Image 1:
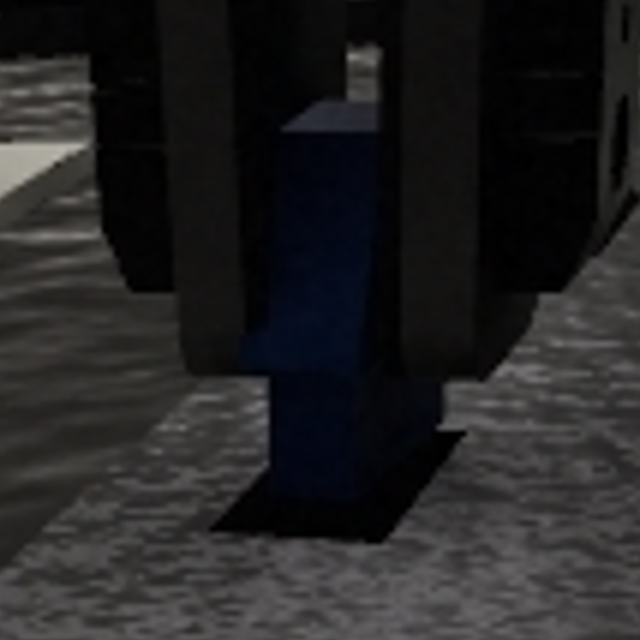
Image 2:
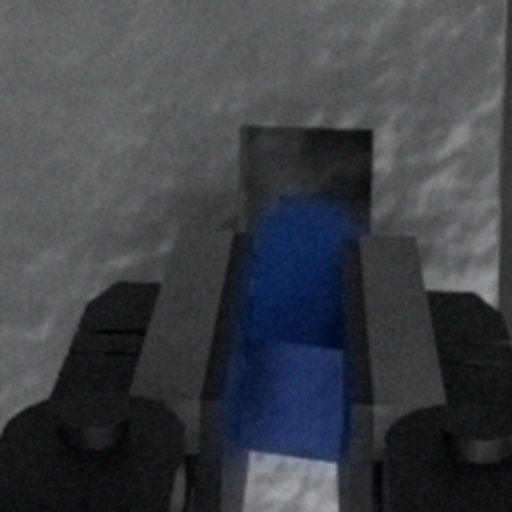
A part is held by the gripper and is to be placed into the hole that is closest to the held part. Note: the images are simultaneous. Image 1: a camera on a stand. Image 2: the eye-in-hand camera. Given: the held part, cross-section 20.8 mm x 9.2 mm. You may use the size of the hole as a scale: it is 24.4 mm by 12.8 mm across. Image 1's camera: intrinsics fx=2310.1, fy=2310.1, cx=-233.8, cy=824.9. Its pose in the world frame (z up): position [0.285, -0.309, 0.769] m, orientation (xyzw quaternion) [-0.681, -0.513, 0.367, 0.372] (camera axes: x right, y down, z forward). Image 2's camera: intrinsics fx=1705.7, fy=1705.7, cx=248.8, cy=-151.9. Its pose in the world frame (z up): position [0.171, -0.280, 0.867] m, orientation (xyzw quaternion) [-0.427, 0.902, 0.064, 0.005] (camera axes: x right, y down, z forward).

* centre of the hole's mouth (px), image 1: (341, 480)
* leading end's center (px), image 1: (360, 456)
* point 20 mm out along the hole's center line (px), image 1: (340, 213)
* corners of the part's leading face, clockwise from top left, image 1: (270, 494), (366, 415), (446, 420), (353, 502)
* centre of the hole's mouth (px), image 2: (304, 250)
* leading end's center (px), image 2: (299, 289)
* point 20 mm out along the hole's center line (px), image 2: (296, 331)
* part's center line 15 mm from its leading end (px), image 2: (295, 350)
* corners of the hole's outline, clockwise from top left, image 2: (239, 125), (373, 129), (368, 374), (236, 369)
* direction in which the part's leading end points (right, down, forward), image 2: [0.05, -0.10, 0.99]
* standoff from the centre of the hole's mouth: 0.6 mm
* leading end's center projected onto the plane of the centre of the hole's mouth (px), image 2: (299, 286)
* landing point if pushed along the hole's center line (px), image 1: (360, 464)
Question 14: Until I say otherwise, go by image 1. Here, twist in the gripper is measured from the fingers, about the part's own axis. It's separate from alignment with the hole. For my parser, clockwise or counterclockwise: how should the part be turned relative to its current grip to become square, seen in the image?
counterclockwise
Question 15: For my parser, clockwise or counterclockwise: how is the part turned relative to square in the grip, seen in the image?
clockwise
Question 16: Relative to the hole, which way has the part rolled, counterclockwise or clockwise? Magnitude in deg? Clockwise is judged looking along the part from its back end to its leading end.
7° clockwise
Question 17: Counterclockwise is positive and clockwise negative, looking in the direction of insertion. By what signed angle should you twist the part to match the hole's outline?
+7°
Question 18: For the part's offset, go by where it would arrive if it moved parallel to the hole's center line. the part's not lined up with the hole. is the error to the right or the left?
to the right
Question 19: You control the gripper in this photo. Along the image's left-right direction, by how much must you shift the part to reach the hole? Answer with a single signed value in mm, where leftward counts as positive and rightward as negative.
+1.4 mm
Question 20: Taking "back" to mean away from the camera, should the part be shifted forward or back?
forward
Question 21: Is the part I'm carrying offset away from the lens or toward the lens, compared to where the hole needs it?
It's offset away from the lens.
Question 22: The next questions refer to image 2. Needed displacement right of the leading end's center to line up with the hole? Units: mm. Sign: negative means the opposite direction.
0.2
